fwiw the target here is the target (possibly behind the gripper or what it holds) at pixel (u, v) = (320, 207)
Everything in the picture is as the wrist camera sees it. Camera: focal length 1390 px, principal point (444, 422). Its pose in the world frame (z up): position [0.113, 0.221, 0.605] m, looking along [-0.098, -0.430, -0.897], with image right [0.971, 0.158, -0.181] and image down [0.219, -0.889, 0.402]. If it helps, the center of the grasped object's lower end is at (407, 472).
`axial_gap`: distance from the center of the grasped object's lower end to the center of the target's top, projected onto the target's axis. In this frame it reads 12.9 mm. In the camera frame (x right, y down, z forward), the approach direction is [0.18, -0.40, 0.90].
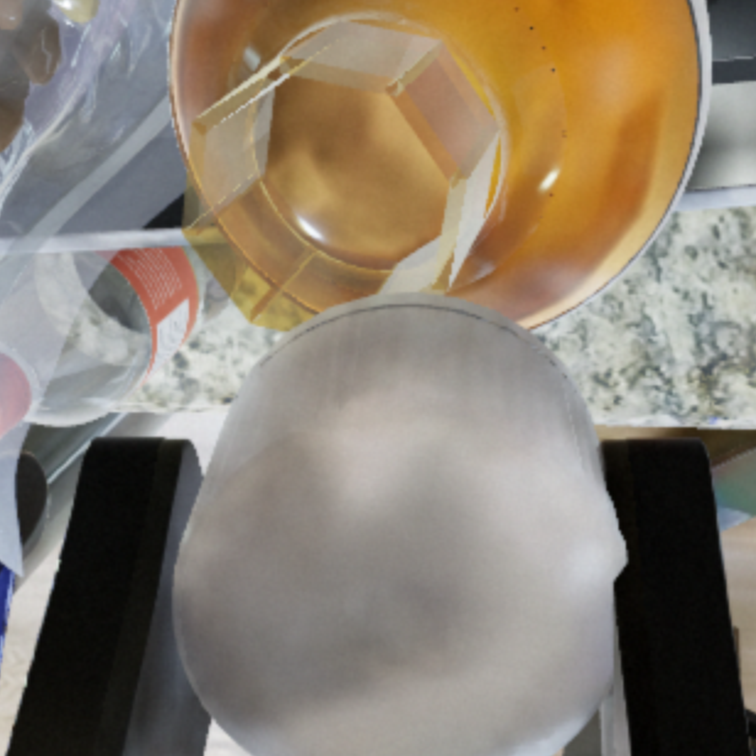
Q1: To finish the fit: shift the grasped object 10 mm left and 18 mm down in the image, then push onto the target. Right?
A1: Not yet. That move goes the wrong way. Tilt the grasped object's back end 10° left and 2° down in the image, pivoting on its leading end. Shift the grasped object 10 mm left and 18 mm up in the image. Then slide it straight on.
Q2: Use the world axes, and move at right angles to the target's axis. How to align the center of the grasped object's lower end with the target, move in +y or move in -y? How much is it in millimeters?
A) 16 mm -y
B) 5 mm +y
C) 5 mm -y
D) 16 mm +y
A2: D
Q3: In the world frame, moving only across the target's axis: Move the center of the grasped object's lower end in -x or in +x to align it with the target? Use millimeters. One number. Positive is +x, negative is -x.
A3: -13
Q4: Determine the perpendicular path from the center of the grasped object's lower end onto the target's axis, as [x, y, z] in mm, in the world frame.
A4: [-12.8, 16.0, 0.0]
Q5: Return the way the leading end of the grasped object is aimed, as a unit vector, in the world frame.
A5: [-0.16, -0.06, -0.99]
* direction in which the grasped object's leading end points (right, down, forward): [0.02, -0.37, 0.93]
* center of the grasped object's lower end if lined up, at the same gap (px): (276, 252)
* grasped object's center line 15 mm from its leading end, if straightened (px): (364, 565)
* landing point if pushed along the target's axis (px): (437, 409)
